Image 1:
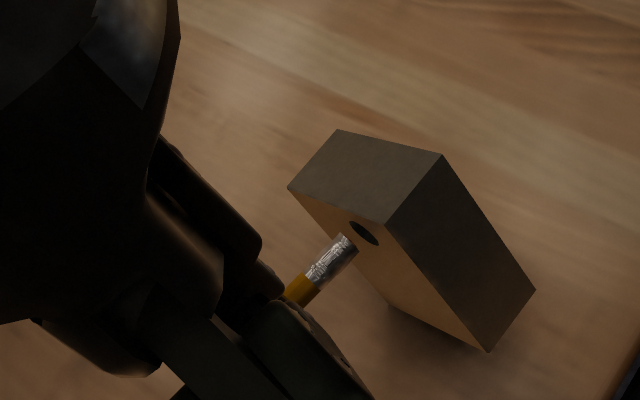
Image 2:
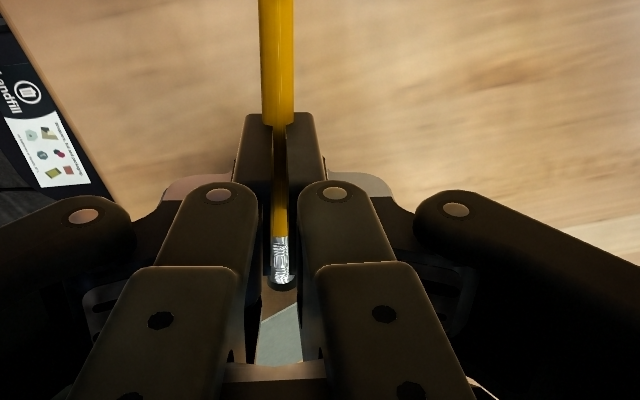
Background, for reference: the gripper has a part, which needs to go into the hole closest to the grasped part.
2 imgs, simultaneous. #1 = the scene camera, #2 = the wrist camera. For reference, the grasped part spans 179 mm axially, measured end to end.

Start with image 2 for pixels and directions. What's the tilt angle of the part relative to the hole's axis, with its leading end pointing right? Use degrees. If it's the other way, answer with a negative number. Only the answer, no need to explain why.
-11
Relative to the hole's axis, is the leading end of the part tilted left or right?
left
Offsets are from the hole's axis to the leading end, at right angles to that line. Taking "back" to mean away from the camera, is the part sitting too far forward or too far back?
too far forward
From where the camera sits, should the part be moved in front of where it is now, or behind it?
behind
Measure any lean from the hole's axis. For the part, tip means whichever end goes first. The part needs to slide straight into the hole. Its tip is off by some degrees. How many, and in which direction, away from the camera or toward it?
6 degrees, toward the camera.
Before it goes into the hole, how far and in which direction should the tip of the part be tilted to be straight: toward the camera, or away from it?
6° away from the camera
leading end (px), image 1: x=351, y=240
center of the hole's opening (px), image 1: x=363, y=233
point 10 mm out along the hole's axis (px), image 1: x=341, y=260
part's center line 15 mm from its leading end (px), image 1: x=312, y=279
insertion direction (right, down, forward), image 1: [0.63, -0.74, 0.24]
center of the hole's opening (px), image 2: x=284, y=277
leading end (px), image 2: x=280, y=276
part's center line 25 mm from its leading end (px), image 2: x=279, y=198
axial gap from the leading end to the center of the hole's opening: 4.8 mm
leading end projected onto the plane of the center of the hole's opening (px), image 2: x=283, y=287
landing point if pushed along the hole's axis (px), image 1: x=361, y=227
